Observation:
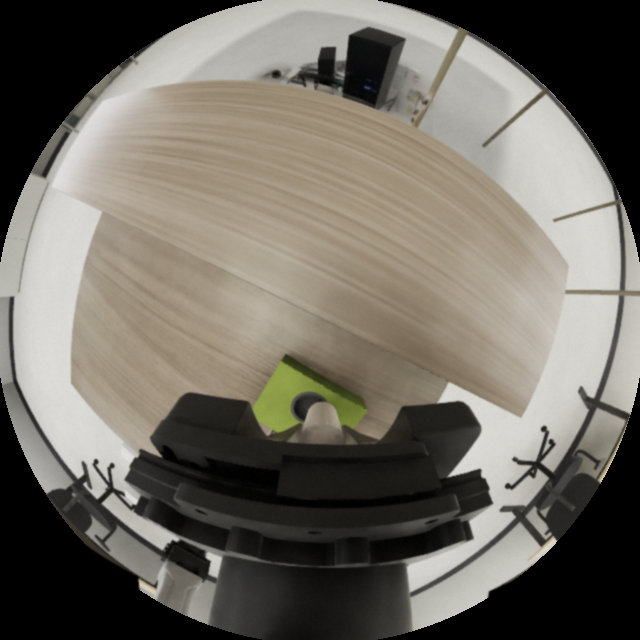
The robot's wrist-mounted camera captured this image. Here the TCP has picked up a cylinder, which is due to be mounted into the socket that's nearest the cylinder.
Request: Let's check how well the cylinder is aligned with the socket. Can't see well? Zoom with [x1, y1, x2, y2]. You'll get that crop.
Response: [230, 390, 370, 530]
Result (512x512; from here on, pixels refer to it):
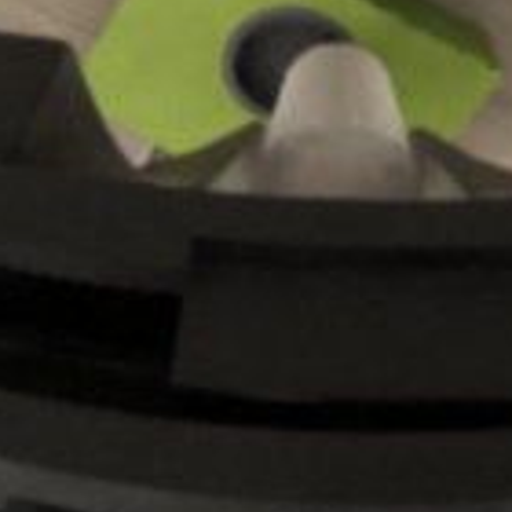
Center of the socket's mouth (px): (291, 68)
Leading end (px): (336, 94)
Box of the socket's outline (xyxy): [233, 16, 349, 117]
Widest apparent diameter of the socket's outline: 117 px
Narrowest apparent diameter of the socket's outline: 100 px
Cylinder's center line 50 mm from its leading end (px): (336, 141)
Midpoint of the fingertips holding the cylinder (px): (331, 141)
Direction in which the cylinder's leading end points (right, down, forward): [0.01, 0.21, 0.98]
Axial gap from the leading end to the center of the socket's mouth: 15.8 mm
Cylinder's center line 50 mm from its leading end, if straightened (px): (338, 201)
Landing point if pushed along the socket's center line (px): (336, 67)
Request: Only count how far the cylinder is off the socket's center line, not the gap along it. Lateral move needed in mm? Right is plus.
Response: -13.0 mm
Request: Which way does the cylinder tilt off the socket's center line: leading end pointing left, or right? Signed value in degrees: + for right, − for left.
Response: 1
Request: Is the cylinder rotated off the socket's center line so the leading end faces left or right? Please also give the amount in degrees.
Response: Right, 1 degree
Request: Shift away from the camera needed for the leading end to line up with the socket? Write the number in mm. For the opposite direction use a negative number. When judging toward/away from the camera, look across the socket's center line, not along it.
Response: 1.0
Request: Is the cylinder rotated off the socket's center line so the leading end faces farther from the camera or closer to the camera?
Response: Farther
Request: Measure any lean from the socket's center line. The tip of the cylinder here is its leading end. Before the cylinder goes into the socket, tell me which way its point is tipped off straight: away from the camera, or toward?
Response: Away
